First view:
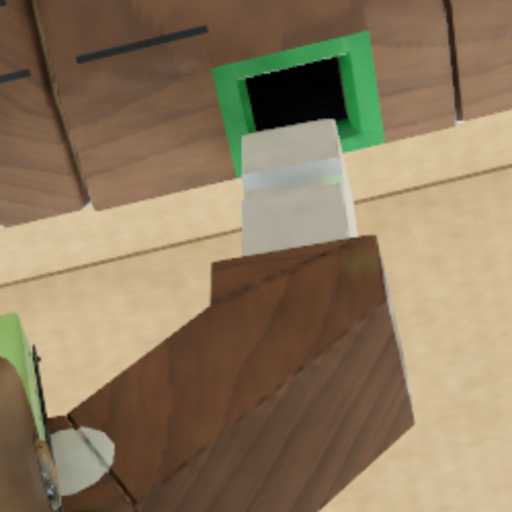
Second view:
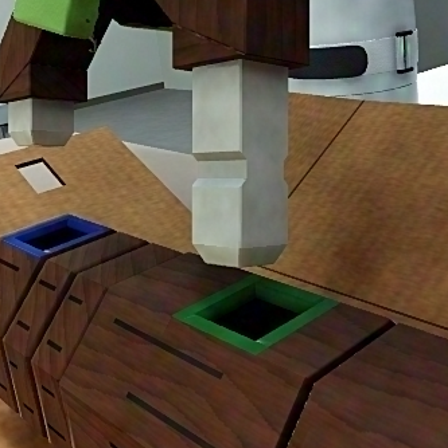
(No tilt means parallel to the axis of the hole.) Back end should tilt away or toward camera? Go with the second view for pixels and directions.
toward

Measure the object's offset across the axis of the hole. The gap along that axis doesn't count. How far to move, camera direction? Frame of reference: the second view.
1.7 mm toward the camera.

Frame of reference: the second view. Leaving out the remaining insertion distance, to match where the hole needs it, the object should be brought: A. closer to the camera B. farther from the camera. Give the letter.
A

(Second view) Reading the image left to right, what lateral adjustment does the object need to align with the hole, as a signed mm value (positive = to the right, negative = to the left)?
+1.7 mm

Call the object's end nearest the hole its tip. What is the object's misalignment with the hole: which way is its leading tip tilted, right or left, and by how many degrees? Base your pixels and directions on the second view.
Left, 7 degrees

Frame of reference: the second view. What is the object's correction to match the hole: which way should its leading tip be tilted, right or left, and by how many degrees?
Right, 7 degrees
